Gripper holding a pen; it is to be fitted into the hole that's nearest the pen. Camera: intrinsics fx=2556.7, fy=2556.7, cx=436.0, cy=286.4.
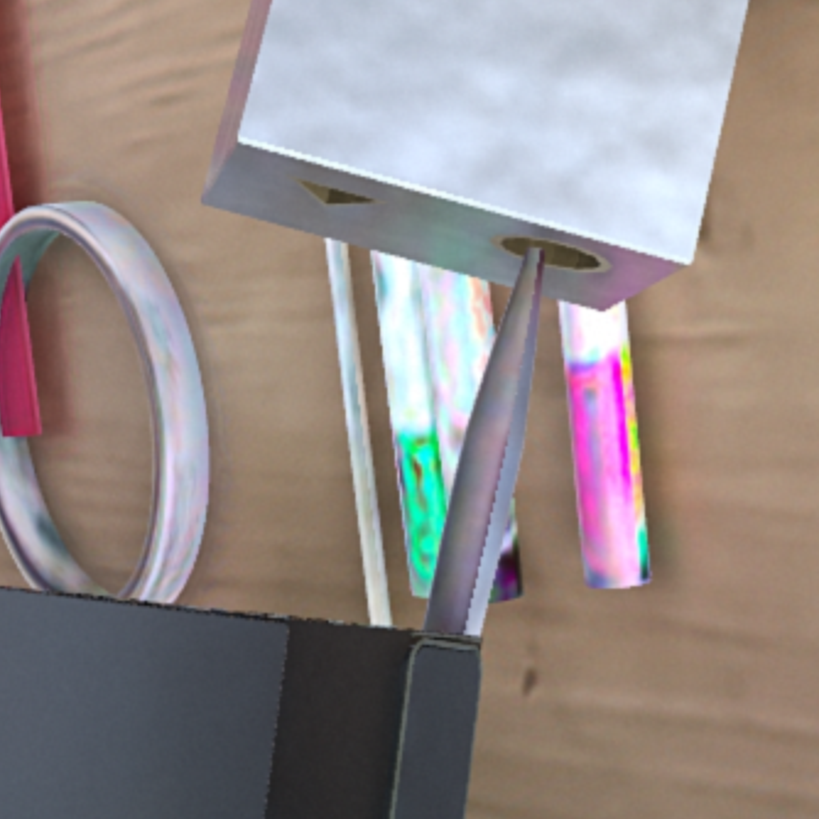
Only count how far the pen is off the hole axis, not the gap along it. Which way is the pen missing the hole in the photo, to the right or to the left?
It's missing it to the left.
